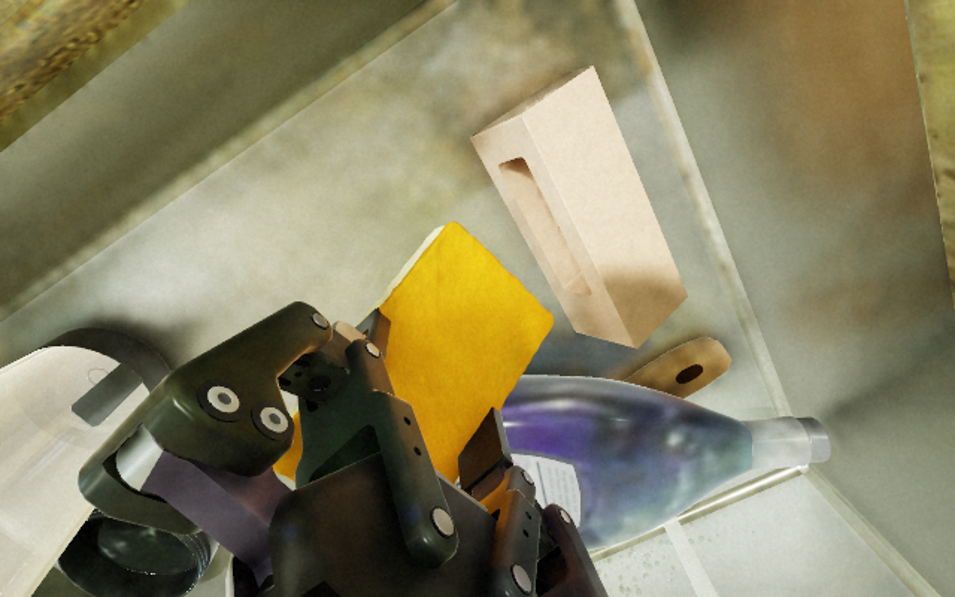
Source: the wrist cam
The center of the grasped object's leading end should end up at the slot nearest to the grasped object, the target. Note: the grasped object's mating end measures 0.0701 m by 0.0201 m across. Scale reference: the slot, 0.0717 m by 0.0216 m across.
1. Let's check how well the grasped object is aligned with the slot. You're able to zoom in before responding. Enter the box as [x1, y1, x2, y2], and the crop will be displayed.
[290, 120, 630, 460]
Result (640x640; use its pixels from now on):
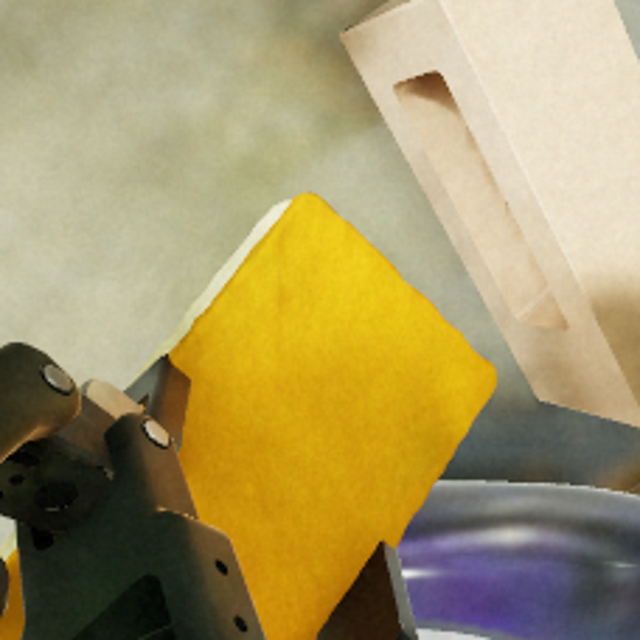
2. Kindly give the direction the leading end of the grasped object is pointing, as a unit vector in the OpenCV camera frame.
[0.55, -0.77, 0.33]
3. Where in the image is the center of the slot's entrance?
(482, 209)
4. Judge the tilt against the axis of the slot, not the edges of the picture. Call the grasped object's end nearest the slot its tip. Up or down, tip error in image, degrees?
Up 14°
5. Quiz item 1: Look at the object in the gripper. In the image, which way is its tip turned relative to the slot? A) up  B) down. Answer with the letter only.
A
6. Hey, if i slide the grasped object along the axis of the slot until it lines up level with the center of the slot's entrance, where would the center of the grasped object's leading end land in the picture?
(468, 227)
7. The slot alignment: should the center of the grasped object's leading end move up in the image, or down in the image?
up
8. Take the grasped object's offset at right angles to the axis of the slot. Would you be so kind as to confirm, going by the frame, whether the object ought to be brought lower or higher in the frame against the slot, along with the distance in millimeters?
Higher, 1.3 mm
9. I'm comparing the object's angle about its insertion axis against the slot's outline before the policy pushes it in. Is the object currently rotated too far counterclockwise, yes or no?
Yes.
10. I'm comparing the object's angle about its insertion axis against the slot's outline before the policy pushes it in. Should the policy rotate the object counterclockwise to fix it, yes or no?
No.
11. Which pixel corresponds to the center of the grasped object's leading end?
(395, 286)
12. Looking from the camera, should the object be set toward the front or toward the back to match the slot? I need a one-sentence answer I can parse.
It should be set toward the front.
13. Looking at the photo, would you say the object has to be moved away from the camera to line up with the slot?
No
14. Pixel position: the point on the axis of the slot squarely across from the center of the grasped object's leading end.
(406, 270)
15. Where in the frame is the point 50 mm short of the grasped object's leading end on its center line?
(278, 452)
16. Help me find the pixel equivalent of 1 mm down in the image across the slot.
4.1
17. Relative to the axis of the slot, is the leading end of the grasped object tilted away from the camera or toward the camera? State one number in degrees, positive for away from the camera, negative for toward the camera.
2
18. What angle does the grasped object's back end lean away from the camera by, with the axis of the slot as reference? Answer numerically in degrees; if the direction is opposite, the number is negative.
-2
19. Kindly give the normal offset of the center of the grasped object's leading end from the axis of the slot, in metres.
0.0112 m
